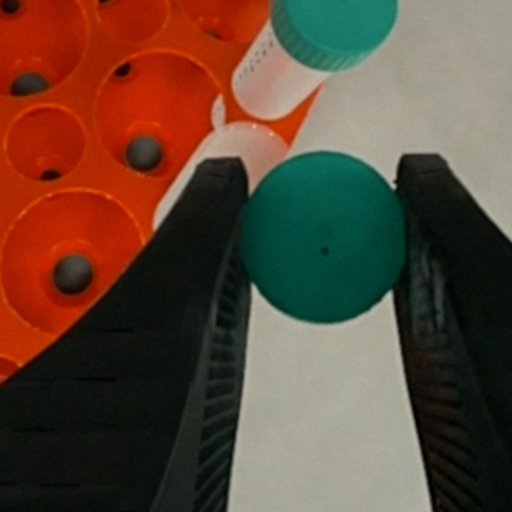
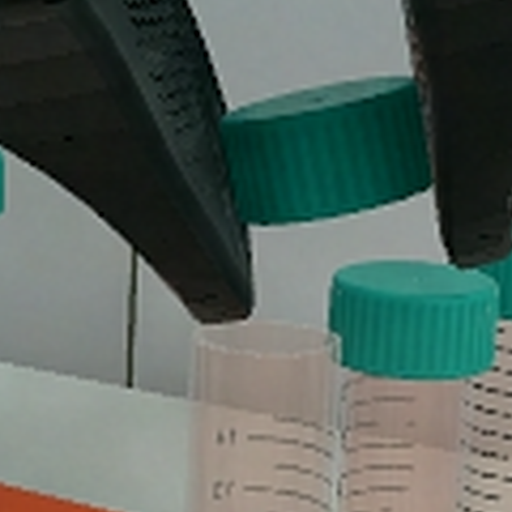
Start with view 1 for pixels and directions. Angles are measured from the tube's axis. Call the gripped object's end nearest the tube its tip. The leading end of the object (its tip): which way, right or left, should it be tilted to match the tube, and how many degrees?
Left, 14°

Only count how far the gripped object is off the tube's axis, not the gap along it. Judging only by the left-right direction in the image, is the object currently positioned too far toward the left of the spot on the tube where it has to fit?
No

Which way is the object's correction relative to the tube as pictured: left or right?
Left

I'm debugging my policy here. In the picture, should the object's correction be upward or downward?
Upward

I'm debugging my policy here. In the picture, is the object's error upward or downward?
Downward

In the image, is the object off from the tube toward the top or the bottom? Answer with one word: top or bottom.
bottom
